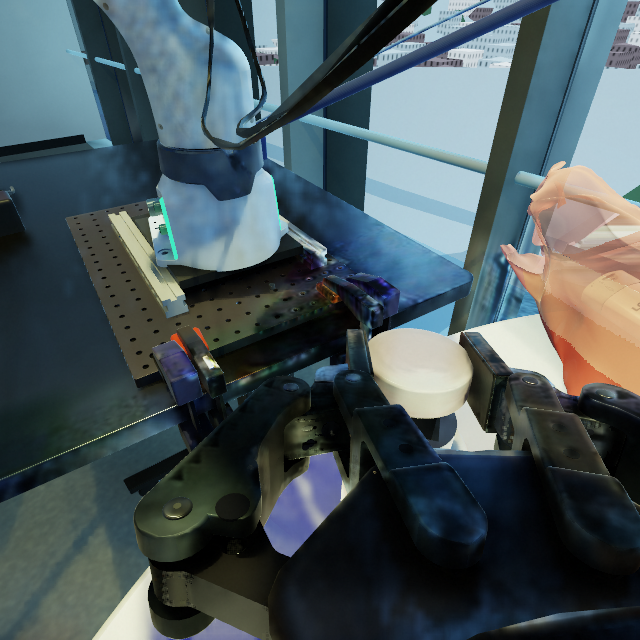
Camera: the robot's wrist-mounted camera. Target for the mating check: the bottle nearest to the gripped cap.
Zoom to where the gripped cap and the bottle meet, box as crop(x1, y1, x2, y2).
crop(280, 280, 500, 500)
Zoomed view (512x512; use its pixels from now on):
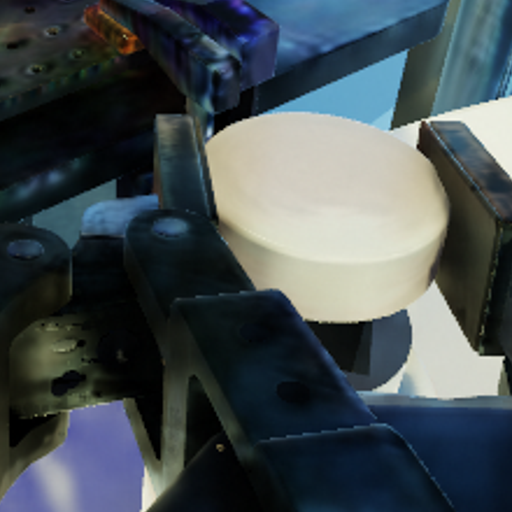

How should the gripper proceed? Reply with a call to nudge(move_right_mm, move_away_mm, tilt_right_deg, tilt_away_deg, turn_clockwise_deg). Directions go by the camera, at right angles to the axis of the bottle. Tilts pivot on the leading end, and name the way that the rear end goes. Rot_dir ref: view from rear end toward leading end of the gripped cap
nudge(3.0, 3.8, 1, -6, 0)

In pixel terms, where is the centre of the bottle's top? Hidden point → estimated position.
(312, 315)

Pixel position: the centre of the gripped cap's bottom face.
(310, 237)

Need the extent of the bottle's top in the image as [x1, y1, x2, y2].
[215, 245, 411, 398]

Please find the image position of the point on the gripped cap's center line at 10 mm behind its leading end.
(319, 188)

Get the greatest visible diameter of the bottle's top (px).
201 px

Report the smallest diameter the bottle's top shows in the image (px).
146 px

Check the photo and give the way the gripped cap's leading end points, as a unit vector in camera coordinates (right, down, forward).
[-0.02, 0.86, 0.51]

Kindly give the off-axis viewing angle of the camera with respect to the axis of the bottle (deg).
41 deg

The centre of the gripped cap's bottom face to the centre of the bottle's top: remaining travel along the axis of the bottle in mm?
23 mm

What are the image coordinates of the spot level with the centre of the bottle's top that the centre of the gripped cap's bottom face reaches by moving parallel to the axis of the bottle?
(292, 327)

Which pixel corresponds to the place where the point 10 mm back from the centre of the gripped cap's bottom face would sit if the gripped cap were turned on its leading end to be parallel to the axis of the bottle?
(319, 192)
